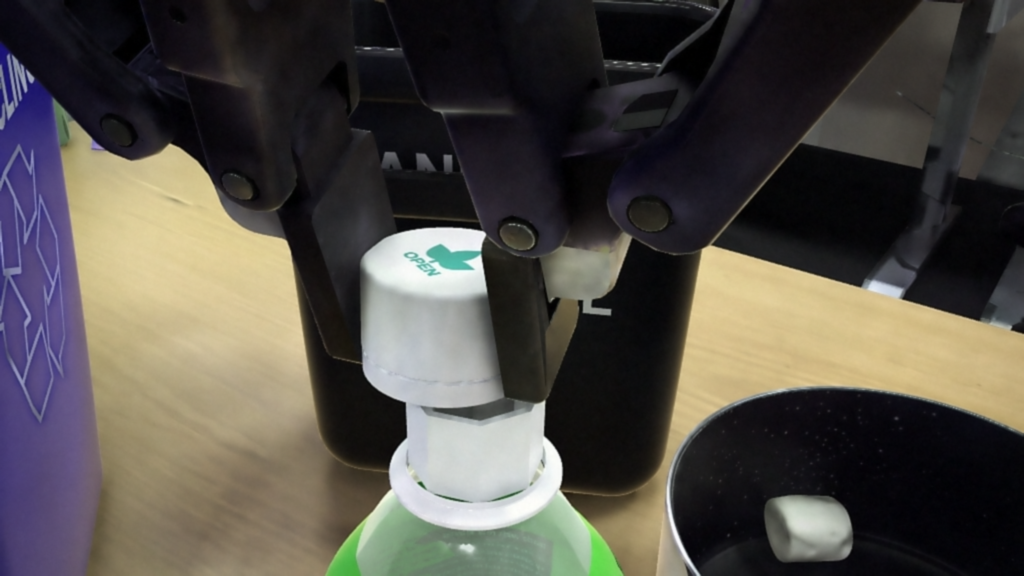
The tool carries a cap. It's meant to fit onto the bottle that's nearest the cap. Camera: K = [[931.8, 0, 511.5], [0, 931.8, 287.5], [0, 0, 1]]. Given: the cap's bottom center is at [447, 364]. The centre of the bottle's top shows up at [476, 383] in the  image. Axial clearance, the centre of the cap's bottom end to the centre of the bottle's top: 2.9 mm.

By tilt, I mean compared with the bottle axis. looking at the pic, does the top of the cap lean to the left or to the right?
right

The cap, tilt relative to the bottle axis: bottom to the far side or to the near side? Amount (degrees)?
near side, 3 deg

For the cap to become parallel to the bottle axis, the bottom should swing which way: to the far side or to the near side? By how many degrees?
far side, 3 deg

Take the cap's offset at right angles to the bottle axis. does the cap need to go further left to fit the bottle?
no

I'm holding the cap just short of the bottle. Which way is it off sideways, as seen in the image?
Left.

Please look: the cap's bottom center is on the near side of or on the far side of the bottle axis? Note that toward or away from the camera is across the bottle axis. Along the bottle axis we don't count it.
far side

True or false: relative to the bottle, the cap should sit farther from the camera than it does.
False

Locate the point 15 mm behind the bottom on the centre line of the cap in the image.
[448, 288]

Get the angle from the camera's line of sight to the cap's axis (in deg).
60 deg

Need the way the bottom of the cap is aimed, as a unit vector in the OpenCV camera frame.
[-0.04, 0.91, 0.42]
